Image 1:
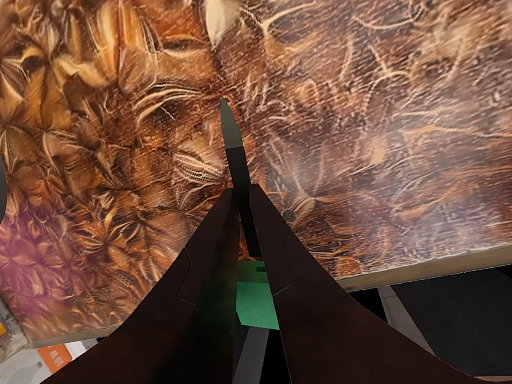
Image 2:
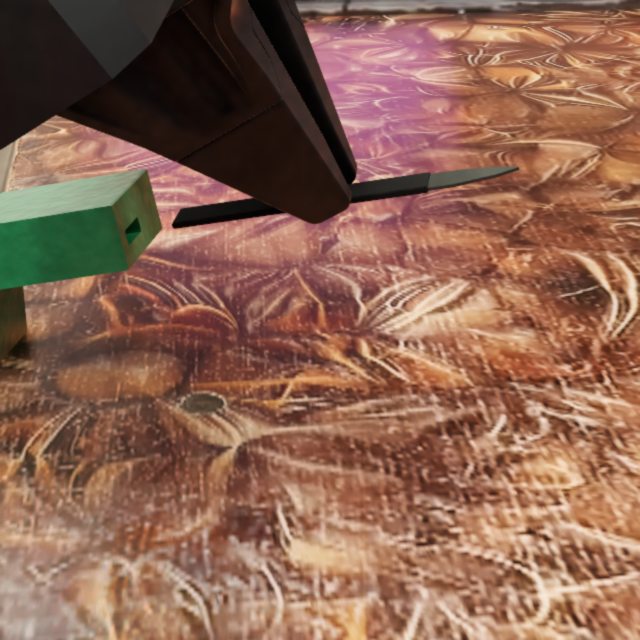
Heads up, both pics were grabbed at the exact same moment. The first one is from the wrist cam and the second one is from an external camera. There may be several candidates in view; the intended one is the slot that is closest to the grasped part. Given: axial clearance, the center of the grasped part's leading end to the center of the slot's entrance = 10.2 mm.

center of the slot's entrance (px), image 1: [265, 269]
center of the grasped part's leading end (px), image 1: [257, 256]
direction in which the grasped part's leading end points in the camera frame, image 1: [0.16, 0.91, 0.38]
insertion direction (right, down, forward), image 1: [0.19, 0.91, 0.37]
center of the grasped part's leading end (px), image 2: [176, 218]
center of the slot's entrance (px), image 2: [133, 231]
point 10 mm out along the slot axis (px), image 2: [173, 224]
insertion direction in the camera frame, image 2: [-0.97, 0.13, 0.22]
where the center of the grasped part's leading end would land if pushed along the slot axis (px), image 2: [135, 225]
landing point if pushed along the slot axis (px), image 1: [260, 269]
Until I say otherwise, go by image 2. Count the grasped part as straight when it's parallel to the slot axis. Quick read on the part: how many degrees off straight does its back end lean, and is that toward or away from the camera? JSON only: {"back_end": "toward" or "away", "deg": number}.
{"back_end": "toward", "deg": 2}
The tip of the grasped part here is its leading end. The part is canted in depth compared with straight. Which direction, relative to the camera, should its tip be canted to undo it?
Toward the camera
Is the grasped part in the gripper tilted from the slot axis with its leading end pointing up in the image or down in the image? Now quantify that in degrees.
up, 1 degree
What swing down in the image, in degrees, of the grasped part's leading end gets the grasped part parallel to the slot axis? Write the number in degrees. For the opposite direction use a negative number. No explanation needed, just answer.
1
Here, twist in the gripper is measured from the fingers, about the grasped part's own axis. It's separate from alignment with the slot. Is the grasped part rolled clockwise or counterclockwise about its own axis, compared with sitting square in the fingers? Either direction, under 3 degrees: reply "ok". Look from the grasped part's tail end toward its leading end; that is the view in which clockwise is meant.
clockwise
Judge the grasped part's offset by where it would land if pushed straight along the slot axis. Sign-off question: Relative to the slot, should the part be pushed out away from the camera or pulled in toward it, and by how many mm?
In toward the camera, 2.3 mm
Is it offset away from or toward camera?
Away
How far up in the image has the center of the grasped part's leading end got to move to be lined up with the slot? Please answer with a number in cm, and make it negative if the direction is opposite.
-0.12
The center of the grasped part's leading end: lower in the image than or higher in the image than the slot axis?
higher
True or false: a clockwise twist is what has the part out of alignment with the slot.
False
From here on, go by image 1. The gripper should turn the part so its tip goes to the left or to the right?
So the tip goes to the right.
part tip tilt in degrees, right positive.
-2
